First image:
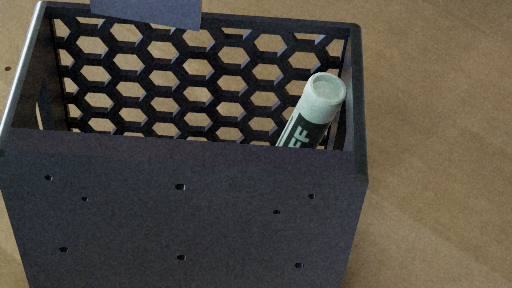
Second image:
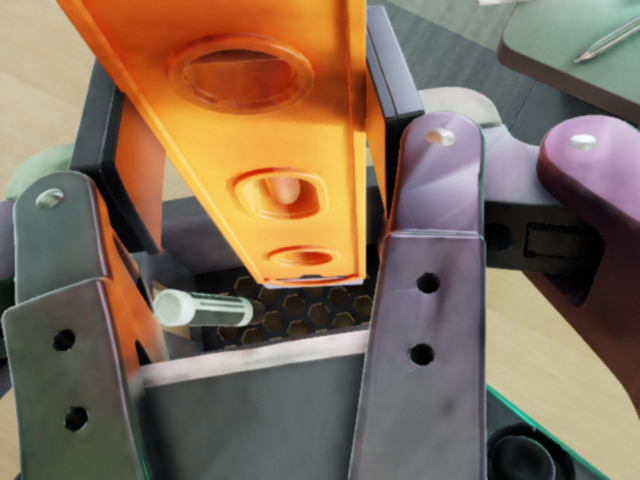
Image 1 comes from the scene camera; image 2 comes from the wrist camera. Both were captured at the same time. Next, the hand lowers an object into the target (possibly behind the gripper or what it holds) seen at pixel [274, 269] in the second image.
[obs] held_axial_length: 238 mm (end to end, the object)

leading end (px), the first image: (146, 14)
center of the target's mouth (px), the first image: (191, 74)
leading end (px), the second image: (313, 276)
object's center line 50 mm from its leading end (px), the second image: (306, 249)
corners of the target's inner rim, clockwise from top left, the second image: (136, 225), (391, 182), (419, 314), (150, 361)
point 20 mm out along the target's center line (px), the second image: (270, 260)
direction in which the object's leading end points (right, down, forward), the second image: [0.04, 0.26, 0.97]
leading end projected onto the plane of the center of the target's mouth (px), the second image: (315, 284)
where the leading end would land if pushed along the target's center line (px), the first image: (148, 52)
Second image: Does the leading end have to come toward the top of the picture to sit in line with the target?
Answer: yes
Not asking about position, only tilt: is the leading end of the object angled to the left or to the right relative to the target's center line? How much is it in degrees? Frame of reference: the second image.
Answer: right, 1°
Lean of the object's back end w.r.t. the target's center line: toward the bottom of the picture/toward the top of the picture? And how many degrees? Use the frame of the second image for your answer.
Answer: up, 1°
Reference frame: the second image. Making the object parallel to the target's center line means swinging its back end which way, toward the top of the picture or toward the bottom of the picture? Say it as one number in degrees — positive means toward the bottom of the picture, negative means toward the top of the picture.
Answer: 1
